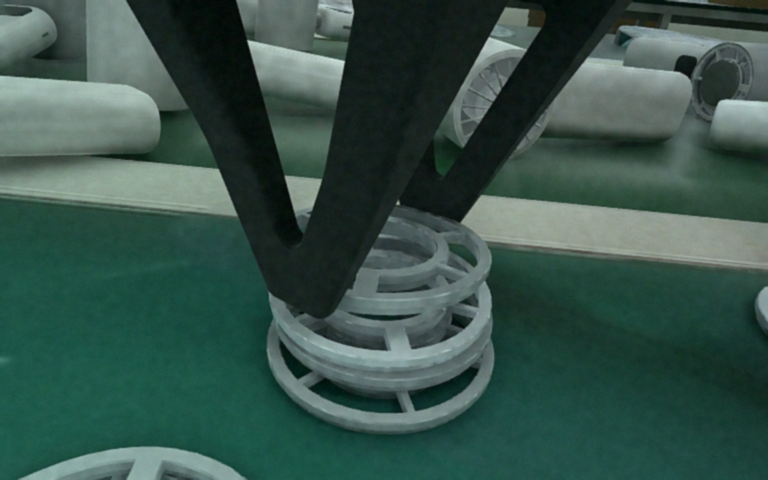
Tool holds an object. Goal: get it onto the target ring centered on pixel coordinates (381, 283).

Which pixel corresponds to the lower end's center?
(376, 258)
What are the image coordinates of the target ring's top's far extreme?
(385, 232)
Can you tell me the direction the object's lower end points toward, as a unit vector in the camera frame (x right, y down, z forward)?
[-0.07, 0.91, 0.41]
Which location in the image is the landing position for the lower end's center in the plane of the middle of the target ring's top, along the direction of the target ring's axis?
(374, 279)
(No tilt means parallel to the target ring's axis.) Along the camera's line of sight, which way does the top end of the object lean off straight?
Away from the camera
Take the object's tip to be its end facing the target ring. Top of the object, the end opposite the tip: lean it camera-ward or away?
Camera-ward
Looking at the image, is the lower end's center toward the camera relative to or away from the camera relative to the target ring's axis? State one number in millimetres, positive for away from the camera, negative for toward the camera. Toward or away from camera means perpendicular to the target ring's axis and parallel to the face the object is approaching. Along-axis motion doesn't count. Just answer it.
+1.5
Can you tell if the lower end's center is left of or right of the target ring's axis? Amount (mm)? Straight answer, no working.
1.8 mm left
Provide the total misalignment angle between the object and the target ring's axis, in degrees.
4
